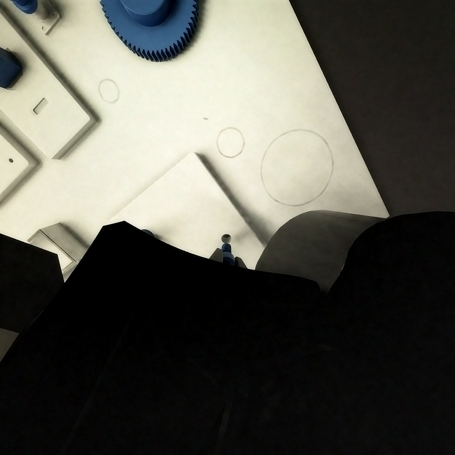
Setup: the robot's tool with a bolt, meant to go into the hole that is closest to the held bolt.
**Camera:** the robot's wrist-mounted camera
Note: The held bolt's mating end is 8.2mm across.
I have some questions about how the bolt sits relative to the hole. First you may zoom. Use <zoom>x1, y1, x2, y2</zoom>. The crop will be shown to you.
<zoom>170, 200, 270, 300</zoom>
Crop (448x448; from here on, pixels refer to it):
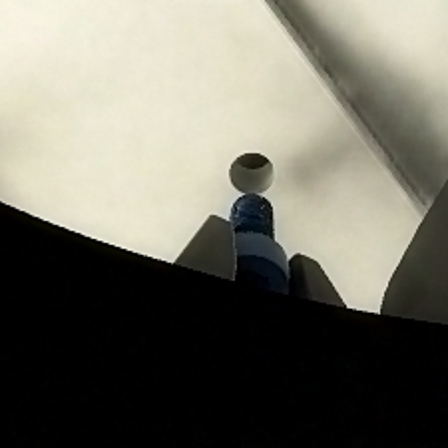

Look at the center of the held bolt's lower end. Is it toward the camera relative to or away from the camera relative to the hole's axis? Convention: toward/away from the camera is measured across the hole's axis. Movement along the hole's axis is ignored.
away

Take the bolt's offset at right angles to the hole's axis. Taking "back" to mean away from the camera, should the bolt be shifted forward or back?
forward

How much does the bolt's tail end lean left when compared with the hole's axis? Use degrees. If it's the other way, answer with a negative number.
0
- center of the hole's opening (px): (252, 174)
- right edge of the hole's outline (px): (274, 174)
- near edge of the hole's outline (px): (252, 153)
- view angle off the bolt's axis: 26 degrees
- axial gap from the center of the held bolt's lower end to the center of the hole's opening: 10.7 mm
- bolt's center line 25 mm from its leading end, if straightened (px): (251, 276)
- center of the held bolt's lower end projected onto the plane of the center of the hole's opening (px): (252, 189)
